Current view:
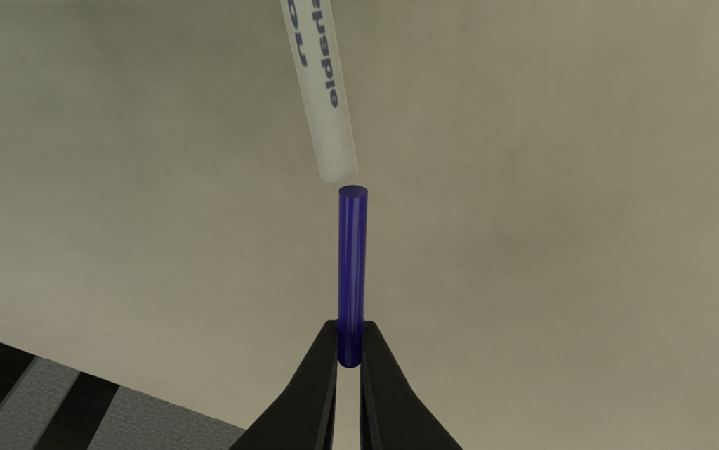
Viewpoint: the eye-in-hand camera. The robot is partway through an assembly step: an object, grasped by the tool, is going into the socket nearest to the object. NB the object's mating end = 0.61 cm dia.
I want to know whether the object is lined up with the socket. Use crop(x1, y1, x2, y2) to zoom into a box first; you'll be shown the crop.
crop(260, 100, 450, 290)
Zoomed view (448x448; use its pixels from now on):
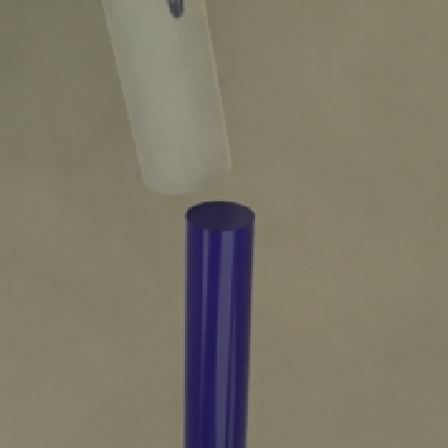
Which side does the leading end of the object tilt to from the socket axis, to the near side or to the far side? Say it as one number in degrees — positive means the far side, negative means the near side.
4
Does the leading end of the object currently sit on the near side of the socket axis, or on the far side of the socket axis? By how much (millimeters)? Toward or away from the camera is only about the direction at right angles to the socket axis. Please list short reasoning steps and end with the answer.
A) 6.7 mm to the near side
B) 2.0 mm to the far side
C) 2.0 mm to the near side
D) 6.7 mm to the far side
Leading end at (220, 215), socket at (187, 171)
Gap along the axis ≈ 1.2 mm
Pushed straight in, it lands at (217, 203)
Its miss has a component of 36.4 px to the near side
Scale that way ≈ 5.41 px/mm
Offset = 36.4 / 5.41 = 6.7 mm
Final answer: A
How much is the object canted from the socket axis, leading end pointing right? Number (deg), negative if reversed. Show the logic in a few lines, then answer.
Leading end at (220, 215)
20 mm back along its center line: (216, 403)
If it were straight, that would be at (252, 389)
The difference has a component of 37.6 px left
At about 10.23 px/mm, that's 37.6 / 10.23 = 3.7 mm
Its rear end leans asin(3.7 / 20) = 11° that way, so its leading end points right
Final answer: 11
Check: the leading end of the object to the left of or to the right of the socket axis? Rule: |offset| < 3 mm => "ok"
ok
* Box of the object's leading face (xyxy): [185, 201, 255, 231]
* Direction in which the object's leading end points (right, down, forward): [0.03, -0.86, -0.50]
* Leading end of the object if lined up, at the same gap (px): (190, 183)
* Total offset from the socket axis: 7.0 mm
